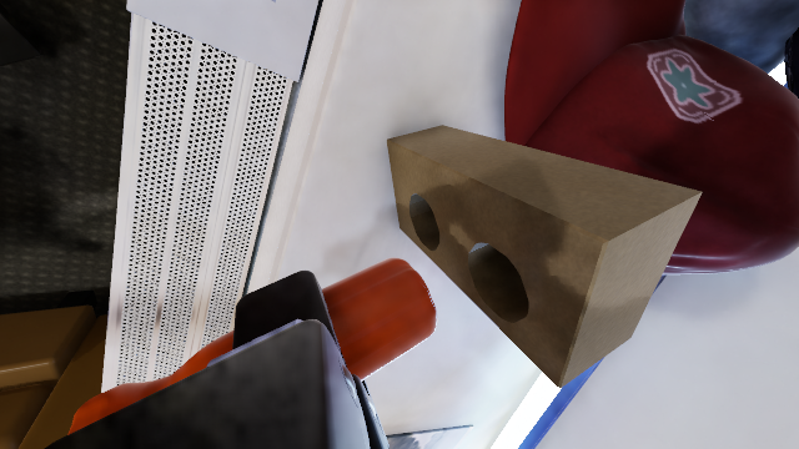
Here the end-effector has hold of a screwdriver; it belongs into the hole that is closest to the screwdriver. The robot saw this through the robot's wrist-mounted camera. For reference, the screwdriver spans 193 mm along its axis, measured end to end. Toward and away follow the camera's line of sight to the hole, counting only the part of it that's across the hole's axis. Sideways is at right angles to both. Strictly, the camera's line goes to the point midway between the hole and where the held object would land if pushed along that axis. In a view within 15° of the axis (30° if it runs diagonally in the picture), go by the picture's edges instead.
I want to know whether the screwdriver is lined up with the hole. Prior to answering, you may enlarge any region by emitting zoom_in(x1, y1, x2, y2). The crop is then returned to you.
zoom_in(300, 160, 580, 440)
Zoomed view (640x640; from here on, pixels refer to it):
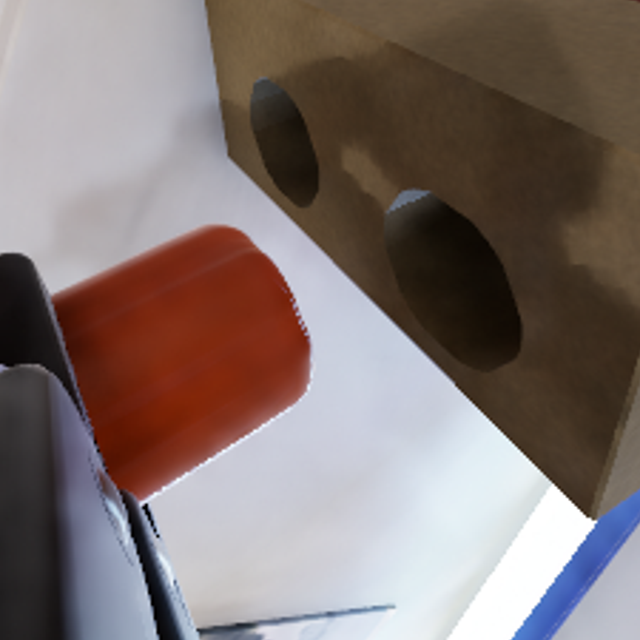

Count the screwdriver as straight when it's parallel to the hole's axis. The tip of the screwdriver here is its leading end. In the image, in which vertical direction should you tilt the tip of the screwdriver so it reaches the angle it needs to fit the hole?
Down

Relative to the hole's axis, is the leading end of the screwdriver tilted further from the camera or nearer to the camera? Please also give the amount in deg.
2° further

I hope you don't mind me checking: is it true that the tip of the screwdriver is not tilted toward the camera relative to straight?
Yes

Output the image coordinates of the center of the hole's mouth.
(444, 280)

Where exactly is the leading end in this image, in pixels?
(270, 301)

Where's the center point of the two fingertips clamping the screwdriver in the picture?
(1, 376)

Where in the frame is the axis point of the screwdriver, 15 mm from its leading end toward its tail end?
(182, 349)

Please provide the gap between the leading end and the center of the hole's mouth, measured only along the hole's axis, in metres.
0.0281

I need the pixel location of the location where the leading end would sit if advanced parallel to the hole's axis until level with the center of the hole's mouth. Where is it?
(420, 232)
